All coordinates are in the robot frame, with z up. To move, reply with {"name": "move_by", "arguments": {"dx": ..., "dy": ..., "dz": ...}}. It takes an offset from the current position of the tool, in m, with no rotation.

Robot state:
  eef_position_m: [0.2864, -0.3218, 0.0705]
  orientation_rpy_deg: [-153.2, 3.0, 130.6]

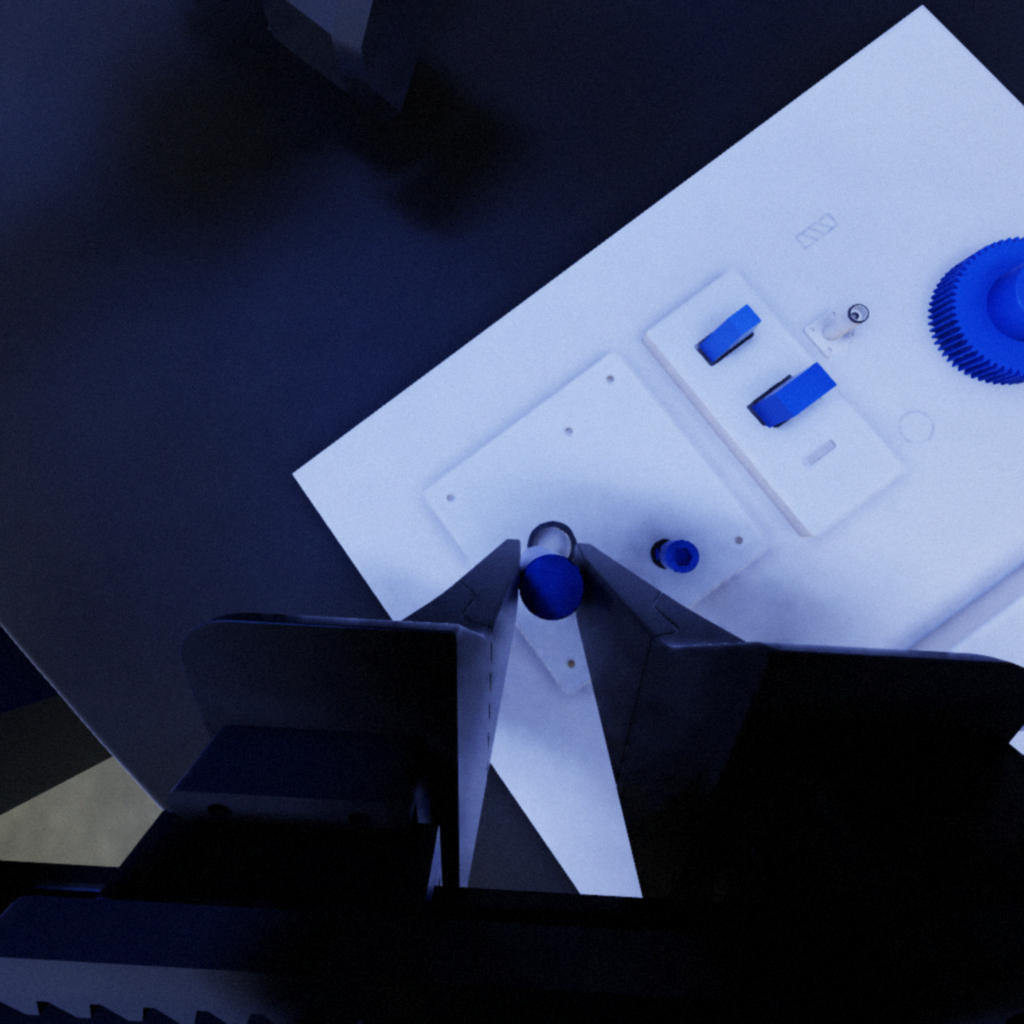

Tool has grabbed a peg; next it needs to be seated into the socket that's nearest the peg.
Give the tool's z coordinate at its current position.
0.0705
